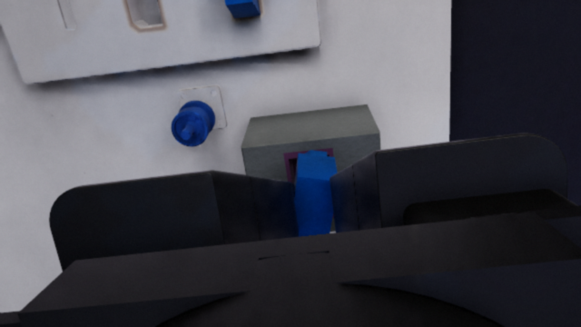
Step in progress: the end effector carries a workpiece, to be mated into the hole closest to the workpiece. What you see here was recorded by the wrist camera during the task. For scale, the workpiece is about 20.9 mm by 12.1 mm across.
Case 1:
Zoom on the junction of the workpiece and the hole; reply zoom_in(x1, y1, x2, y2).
zoom_in(240, 70, 400, 230)
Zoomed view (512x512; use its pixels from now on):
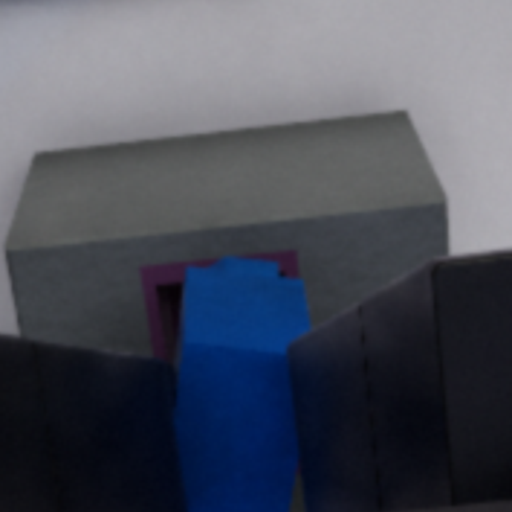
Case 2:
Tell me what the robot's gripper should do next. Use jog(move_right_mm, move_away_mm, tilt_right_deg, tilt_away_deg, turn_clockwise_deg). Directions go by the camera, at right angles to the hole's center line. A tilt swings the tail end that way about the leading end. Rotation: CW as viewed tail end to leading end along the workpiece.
jog(-0.2, 6.9, 0, -1, -14)
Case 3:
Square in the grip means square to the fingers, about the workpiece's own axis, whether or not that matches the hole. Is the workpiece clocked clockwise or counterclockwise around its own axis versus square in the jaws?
clockwise
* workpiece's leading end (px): (231, 327)
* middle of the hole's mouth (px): (231, 372)
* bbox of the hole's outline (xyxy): [156, 271, 304, 468]
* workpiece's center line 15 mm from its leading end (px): (233, 393)
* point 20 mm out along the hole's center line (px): (236, 462)
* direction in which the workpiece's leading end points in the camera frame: [0.03, -0.41, 0.91]
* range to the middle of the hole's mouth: 16.6 cm
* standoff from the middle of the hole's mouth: 2.9 mm
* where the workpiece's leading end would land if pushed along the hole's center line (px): (230, 316)
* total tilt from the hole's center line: 1°
